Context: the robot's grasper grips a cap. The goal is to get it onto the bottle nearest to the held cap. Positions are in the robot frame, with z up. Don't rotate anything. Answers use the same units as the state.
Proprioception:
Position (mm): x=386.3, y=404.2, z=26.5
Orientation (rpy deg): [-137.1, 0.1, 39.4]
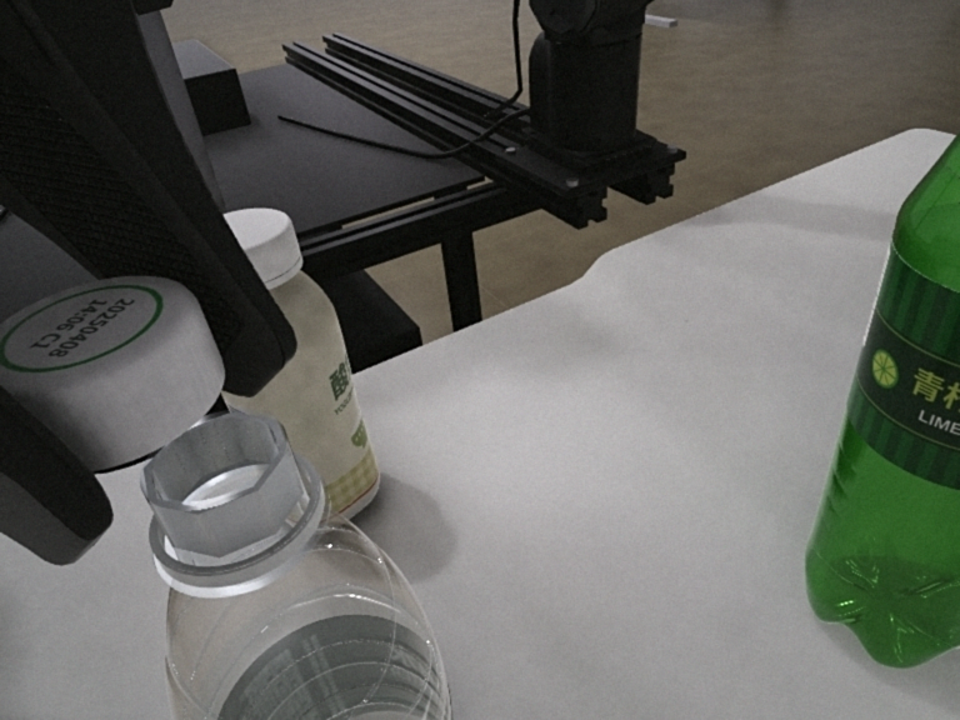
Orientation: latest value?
[-137.1, 0.1, 39.4]

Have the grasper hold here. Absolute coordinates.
x=386.3, y=404.2, z=26.5
